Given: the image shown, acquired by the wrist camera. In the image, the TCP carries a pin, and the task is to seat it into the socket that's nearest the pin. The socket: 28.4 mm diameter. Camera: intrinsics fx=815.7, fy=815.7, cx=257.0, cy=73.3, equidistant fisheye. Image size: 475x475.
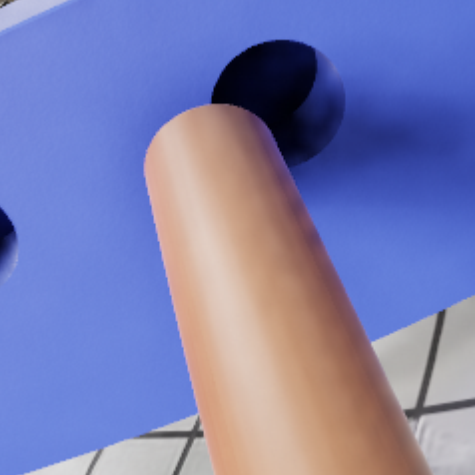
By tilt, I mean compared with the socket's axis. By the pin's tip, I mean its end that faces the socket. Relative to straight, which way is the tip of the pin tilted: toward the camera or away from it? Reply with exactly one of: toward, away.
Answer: toward
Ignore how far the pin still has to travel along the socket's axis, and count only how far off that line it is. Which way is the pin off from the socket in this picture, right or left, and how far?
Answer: Left, 16.7 mm
